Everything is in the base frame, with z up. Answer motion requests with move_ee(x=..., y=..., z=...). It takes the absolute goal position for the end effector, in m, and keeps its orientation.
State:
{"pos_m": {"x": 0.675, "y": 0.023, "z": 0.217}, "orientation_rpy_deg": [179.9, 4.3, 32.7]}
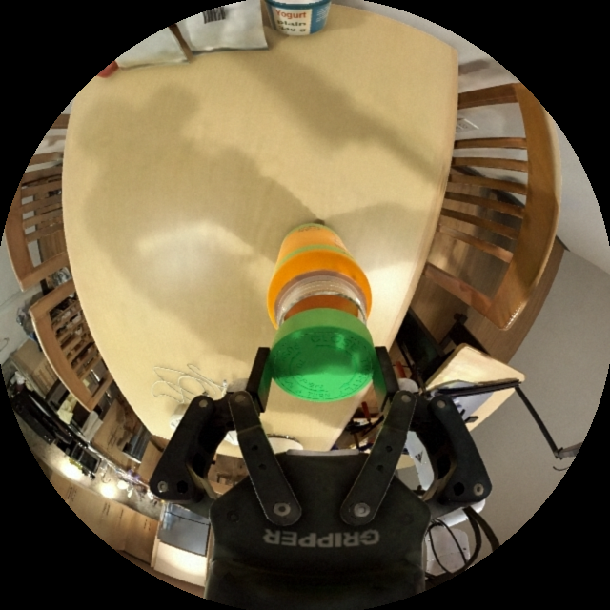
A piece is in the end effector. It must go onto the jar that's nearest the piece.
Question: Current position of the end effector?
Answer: {"x": 0.675, "y": 0.023, "z": 0.217}
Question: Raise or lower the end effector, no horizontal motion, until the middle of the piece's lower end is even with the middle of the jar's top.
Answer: move_ee(x=0.675, y=0.023, z=0.210)
